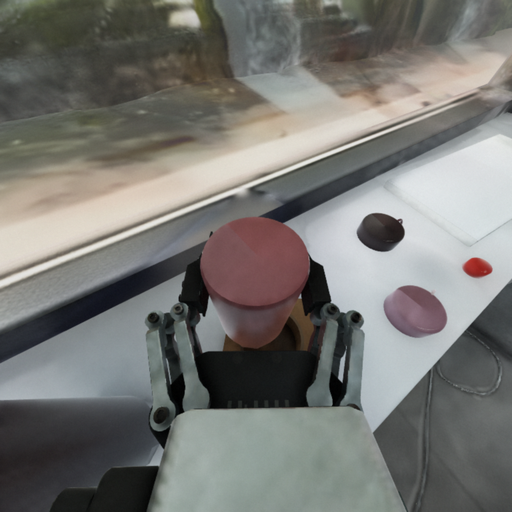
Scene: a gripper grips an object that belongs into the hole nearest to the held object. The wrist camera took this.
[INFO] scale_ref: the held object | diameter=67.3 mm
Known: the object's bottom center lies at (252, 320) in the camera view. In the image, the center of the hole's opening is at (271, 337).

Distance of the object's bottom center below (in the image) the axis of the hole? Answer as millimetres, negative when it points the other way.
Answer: -16.3
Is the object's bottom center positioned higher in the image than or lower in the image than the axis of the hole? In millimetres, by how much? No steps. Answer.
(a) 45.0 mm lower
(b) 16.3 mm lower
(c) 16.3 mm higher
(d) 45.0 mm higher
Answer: c
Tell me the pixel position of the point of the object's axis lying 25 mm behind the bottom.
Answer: (253, 312)
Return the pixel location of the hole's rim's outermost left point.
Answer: (241, 337)
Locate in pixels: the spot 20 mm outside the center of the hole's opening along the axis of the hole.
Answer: (272, 333)
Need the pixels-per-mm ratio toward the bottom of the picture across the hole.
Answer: 0.9
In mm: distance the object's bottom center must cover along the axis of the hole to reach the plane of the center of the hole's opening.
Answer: Can't tell exactly from nearly end-on: about 11 to 37 mm. A look from the side would settle it.
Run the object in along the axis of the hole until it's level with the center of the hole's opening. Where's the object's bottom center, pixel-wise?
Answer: (252, 323)
